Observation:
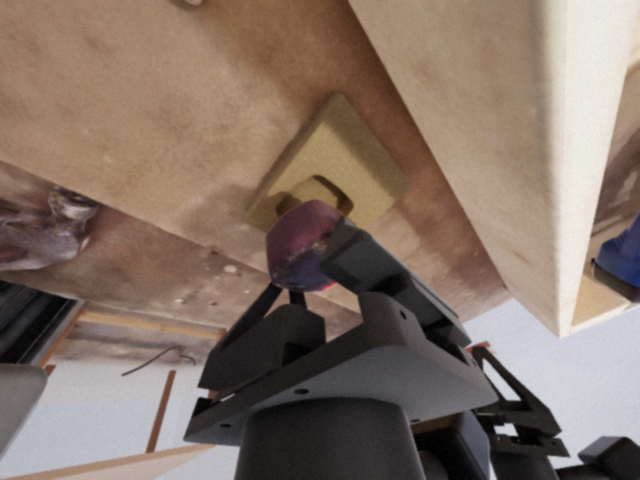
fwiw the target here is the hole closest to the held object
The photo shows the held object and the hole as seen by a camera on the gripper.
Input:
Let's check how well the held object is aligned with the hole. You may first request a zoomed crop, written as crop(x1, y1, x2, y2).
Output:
crop(210, 150, 390, 330)
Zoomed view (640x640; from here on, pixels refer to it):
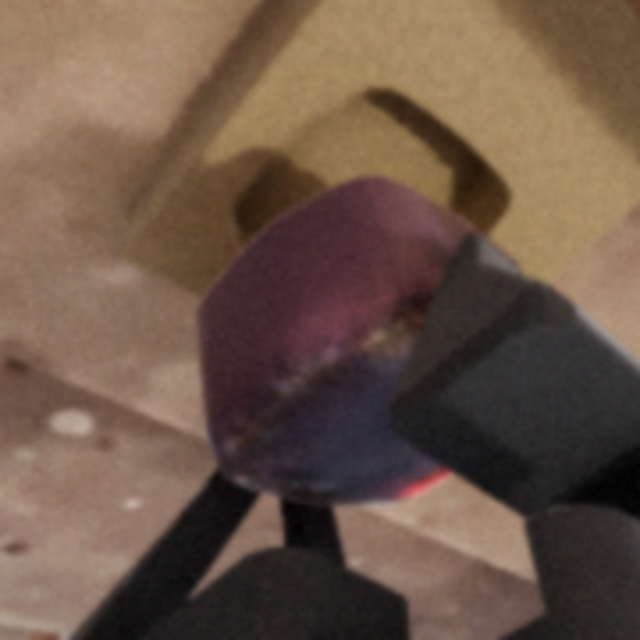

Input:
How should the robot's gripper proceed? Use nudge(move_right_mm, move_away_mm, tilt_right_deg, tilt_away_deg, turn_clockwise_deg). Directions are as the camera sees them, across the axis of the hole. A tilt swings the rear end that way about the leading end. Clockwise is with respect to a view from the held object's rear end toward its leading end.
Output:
nudge(9.3, 3.5, 0, -8, 0)
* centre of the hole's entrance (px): [376, 221]
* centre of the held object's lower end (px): [361, 296]
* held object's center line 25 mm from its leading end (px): [390, 384]
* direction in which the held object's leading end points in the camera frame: [-0.26, -0.73, 0.63]
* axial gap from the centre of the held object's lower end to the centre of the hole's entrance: 31.1 mm
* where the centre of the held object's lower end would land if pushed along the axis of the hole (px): [338, 222]
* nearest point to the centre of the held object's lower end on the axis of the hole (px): [404, 294]
